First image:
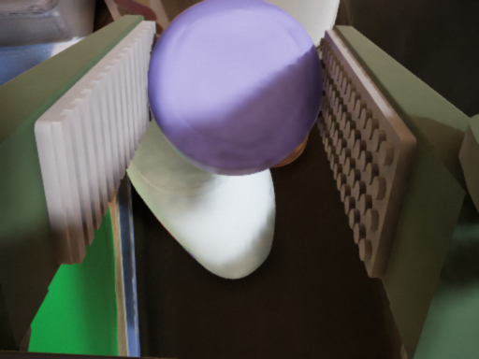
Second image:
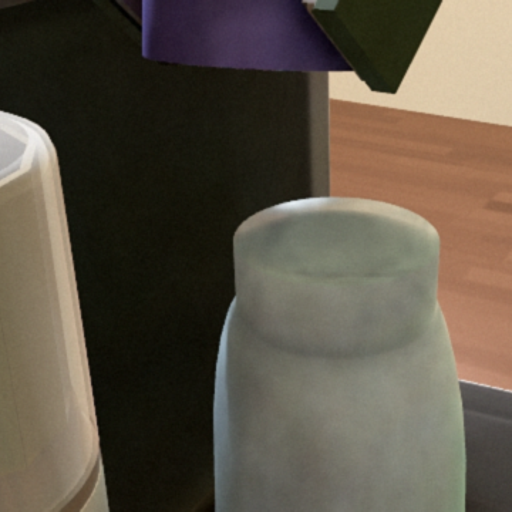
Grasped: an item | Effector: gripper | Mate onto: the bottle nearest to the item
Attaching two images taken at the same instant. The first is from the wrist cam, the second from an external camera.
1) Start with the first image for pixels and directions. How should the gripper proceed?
Swing the item's tail end 12 deg away from the camera, pivoting on its lower end. Move the item 18 mm left and 9 mm away from the camera. Then push it straight on.
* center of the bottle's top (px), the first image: (180, 128)
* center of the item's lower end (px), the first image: (234, 96)
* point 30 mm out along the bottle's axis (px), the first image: (161, 83)
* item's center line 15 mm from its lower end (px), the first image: (235, 78)
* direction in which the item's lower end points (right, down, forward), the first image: [-0.03, 0.10, 0.99]
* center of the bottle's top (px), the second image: (336, 237)
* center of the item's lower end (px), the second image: (260, 62)
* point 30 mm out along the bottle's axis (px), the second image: (337, 77)
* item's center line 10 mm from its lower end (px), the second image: (262, 5)
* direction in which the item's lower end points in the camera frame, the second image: [-0.05, 0.97, 0.25]
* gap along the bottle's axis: 29 mm
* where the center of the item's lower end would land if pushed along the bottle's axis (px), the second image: (265, 207)
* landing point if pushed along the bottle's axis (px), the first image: (239, 138)
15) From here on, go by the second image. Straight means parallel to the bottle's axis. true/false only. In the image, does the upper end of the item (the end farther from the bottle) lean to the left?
false
